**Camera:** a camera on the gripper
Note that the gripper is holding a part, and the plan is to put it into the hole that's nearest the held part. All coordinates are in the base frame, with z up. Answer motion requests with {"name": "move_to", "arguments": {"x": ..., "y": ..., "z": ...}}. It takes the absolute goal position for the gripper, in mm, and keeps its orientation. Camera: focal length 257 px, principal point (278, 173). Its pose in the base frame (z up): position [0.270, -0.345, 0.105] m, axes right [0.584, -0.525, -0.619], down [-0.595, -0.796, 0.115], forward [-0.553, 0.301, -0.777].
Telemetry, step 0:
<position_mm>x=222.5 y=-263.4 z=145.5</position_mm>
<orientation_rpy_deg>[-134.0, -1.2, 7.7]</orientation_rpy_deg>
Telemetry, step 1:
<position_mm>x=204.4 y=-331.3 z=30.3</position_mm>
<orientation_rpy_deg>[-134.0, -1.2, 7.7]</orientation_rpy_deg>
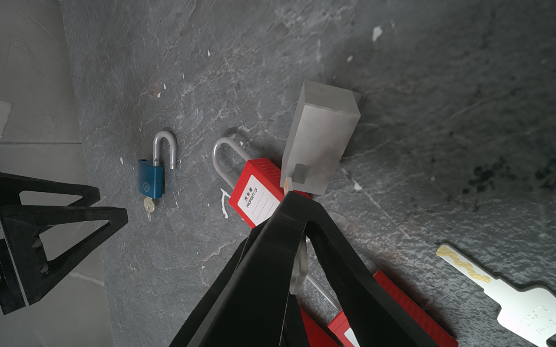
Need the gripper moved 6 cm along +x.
{"name": "move_to", "arguments": {"x": 264.4, "y": -331.3, "z": 30.3}}
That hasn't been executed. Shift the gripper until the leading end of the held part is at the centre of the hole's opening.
{"name": "move_to", "arguments": {"x": 210.0, "y": -331.9, "z": 25.8}}
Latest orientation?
[-134.0, -1.2, 7.7]
